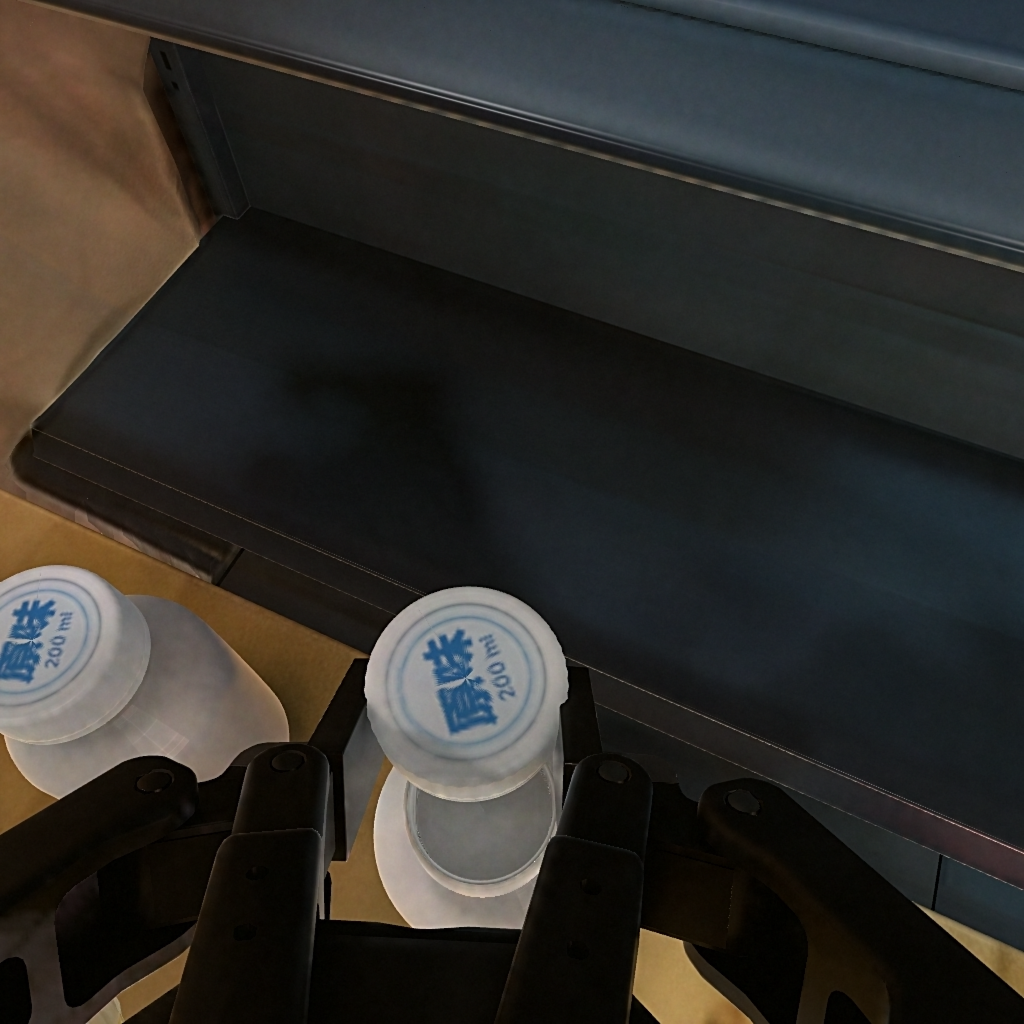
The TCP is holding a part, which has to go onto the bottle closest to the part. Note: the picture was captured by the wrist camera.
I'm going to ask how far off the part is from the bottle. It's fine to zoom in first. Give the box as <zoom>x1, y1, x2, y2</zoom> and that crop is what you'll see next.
<zoom>180, 340, 760, 920</zoom>
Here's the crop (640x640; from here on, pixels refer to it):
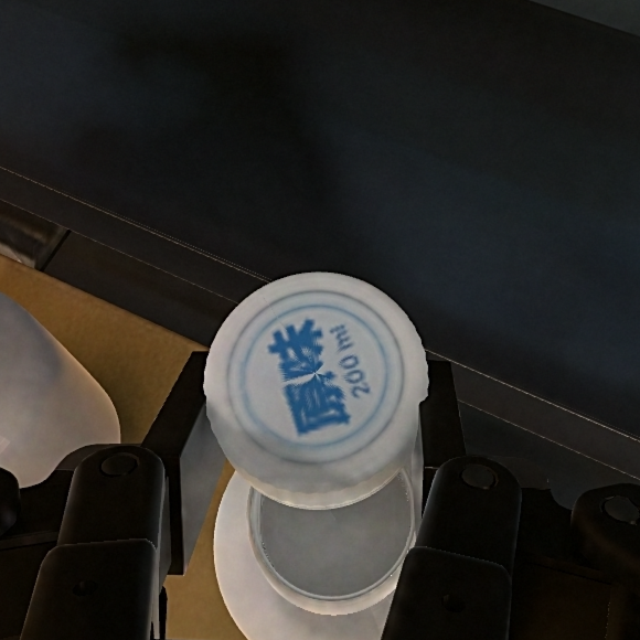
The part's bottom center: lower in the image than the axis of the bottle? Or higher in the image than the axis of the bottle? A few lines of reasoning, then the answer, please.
Bottom at (320, 399), bottle at (333, 508)
Gap along the axis ≈ 10.2 mm
Pushed straight on, it lands at (322, 412)
Its miss has a component of 95.7 px toward the top of the picture
Scale that way ≈ 5.27 px/mm
Offset = 95.7 / 5.27 = 18.2 mm
=> higher
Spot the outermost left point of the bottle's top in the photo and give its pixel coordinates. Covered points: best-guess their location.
(245, 508)
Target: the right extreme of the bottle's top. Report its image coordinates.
(421, 508)
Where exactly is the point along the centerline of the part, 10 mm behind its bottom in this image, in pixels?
(317, 384)
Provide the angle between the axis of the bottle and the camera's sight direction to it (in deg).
9
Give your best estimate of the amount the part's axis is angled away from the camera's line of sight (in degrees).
15
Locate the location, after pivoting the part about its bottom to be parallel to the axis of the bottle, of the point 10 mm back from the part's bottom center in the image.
(318, 384)
